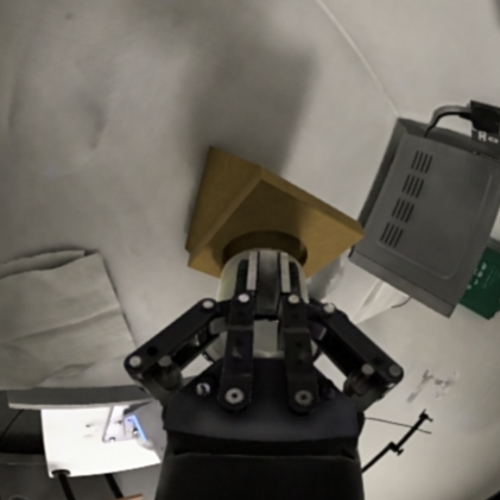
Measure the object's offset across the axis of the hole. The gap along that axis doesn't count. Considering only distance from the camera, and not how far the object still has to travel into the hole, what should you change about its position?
Move it closer to the camera

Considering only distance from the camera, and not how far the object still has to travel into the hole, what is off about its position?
It is too far from the camera

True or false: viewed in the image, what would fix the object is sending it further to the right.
True

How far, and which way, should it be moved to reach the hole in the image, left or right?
1.9 mm right

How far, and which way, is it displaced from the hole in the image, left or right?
1.9 mm left

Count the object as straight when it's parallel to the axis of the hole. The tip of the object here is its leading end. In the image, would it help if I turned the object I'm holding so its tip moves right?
No

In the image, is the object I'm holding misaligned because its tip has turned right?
Yes

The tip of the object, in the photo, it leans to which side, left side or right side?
right

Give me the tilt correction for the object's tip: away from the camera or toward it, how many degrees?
Toward the camera, 13°

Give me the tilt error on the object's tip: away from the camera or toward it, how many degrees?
Away from the camera, 13°

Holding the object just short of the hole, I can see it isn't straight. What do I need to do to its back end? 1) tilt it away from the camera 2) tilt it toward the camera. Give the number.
1
